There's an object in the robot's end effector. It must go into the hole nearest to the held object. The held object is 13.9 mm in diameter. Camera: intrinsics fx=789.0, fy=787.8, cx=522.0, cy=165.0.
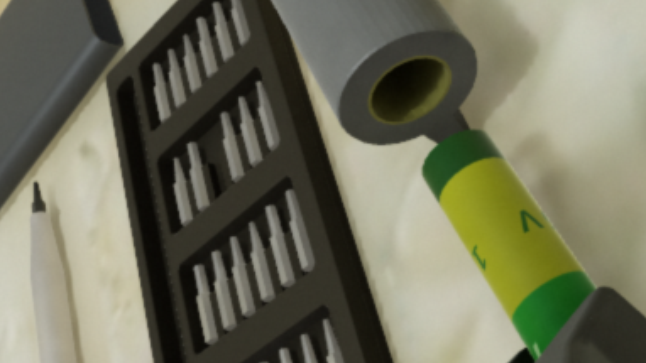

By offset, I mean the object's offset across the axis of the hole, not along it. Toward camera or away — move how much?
6.8 mm toward the camera.
